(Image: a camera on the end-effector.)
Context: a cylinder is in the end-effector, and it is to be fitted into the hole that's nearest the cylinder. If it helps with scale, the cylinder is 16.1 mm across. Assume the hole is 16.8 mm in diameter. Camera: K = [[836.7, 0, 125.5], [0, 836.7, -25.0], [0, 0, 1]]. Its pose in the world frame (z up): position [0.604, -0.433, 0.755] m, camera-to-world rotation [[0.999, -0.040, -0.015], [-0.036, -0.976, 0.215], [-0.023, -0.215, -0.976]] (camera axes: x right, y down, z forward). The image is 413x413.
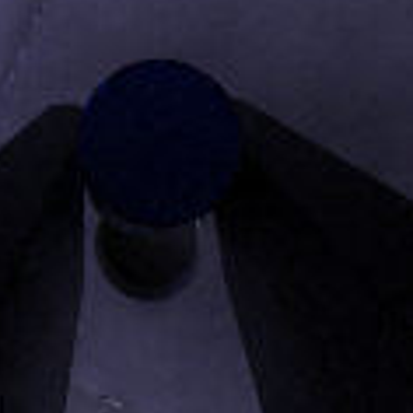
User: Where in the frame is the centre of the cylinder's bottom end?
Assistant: x=140, y=179
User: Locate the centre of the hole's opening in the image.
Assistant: x=149, y=243
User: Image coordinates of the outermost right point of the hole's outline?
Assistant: x=203, y=243
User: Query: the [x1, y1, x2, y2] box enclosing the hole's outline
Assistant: [96, 189, 203, 300]
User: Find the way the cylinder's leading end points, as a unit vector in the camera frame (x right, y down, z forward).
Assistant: [-0.02, 0.31, 0.95]
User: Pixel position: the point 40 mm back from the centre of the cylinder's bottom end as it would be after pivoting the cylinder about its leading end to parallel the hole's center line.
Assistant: x=137, y=188
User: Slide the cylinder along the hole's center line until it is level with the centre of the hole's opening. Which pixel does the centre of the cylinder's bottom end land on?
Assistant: x=140, y=178
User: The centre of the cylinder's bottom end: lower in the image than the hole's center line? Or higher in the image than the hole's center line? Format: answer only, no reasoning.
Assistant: higher
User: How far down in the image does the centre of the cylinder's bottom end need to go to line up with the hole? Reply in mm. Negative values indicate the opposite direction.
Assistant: 9.9
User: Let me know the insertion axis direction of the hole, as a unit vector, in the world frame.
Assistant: [0.00, 0.00, -1.00]
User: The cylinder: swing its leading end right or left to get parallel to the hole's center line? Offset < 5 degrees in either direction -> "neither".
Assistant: neither
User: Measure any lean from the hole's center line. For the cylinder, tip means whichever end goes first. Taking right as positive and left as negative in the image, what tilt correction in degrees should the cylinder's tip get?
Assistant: 3°
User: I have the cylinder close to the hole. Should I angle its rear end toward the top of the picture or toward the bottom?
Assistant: Bottom
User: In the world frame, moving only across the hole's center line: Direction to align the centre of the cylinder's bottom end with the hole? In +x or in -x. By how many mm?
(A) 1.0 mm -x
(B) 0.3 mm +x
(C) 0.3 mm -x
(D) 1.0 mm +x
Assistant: D
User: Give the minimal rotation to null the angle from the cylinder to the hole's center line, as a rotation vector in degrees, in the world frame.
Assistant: [6, -3, 0]
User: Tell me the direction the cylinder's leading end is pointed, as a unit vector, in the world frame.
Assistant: [-0.05, -0.10, -0.99]
